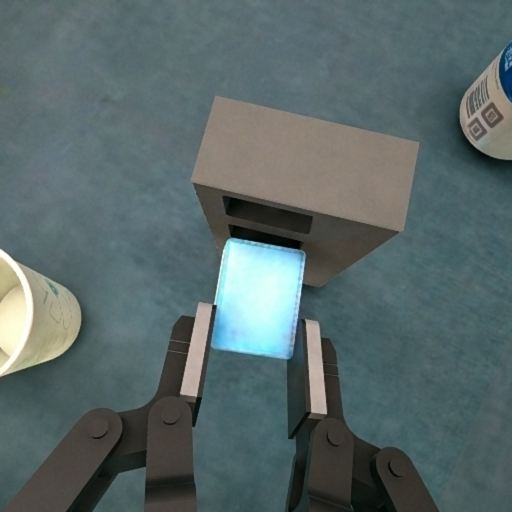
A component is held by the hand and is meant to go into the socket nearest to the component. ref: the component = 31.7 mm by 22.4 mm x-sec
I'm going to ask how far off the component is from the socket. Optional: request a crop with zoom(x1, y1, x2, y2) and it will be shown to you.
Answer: zoom(150, 140, 380, 370)
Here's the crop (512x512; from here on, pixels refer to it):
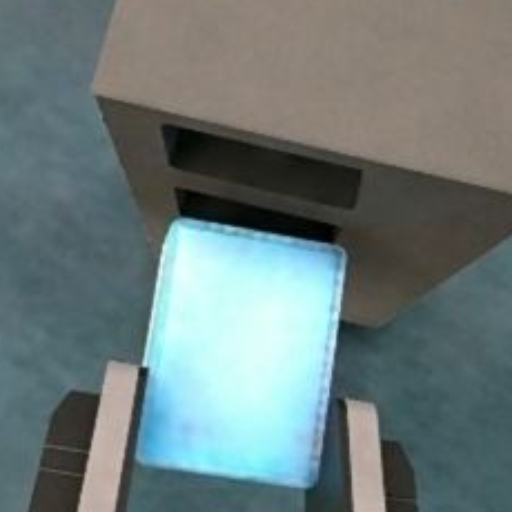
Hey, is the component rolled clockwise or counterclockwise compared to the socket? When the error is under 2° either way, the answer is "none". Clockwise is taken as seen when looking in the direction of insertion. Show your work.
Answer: Across its leading end, its midline runs from (169, 226) to (333, 256)
Matched to the socket, that would run from (168, 229) to (335, 254)
So it's rolled about 8° clockwise
So: clockwise
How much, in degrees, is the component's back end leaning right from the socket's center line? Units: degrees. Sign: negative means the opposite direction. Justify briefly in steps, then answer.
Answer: Leading end at (252, 241)
30 mm back along its center line: (228, 402)
If it were straight, that would be at (213, 399)
The difference has a component of 15.2 px right
At about 5.55 px/mm, that's 15.2 / 5.55 = 2.7 mm
Its back end leans asin(2.7 / 30) = 5° that way, so its leading end points left
So: 5
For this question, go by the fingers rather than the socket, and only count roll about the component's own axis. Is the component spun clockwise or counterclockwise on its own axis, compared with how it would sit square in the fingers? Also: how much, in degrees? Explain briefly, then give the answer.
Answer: Across its leading end, its midline runs from (169, 226) to (333, 256)
Square in the fingers, that would run from (169, 227) to (333, 256)
So it's rolled about 1° clockwise
So: clockwise, 1°
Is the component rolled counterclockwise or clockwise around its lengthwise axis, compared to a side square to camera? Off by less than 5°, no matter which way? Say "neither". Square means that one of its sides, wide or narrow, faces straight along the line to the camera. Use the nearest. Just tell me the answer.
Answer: clockwise
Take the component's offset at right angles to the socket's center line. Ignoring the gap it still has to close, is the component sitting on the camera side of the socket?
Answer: Yes
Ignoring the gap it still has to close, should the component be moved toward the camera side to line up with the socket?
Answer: No
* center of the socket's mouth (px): (256, 220)
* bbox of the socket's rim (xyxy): [173, 186, 343, 251]
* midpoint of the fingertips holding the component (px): (229, 442)
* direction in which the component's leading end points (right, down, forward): [0.15, -0.97, 0.19]
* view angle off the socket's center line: 77°
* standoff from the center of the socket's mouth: 6.1 mm
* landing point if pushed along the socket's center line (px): (259, 211)
